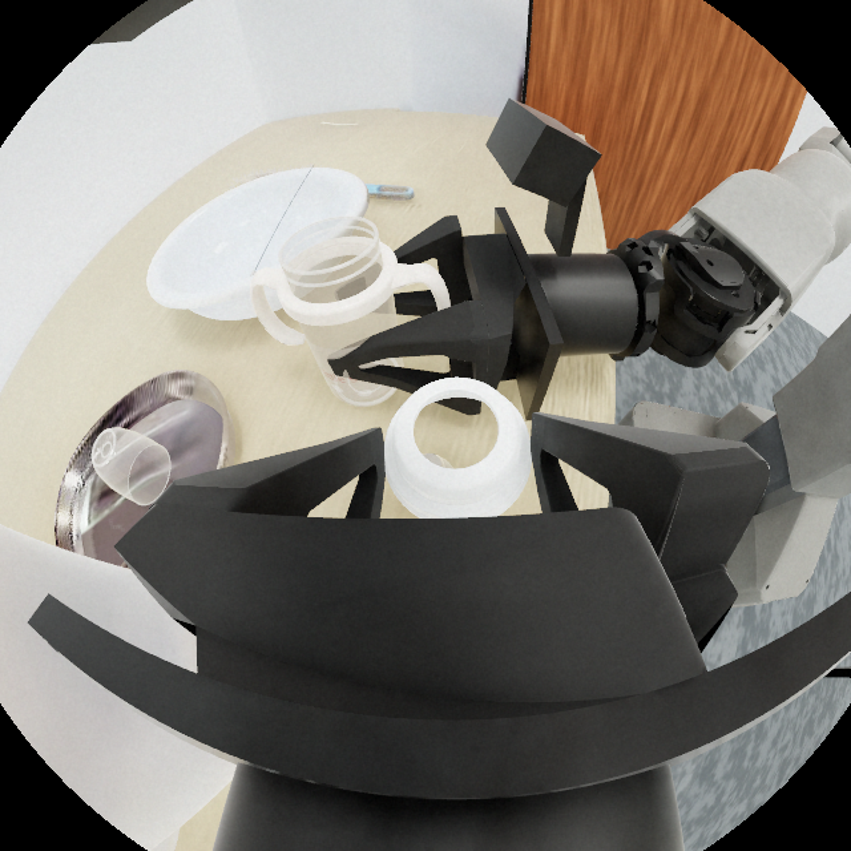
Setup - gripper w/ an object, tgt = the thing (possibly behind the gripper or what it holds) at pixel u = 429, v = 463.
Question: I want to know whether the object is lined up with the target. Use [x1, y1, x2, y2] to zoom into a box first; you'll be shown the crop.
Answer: [340, 310, 600, 570]
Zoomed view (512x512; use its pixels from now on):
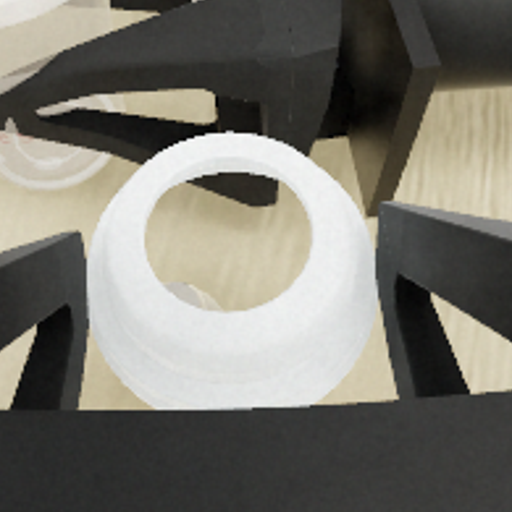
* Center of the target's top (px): (175, 302)
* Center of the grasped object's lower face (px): (231, 285)
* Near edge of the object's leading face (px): (229, 429)
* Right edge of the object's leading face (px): (375, 284)
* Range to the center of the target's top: 13.9 cm
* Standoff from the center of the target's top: 16 mm
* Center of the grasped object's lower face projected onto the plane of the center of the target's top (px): (227, 315)
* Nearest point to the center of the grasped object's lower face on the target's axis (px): (173, 271)
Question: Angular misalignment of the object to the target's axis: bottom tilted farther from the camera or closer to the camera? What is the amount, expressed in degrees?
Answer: Farther, 2 deg
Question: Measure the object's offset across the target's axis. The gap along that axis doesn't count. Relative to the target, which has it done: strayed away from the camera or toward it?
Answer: toward
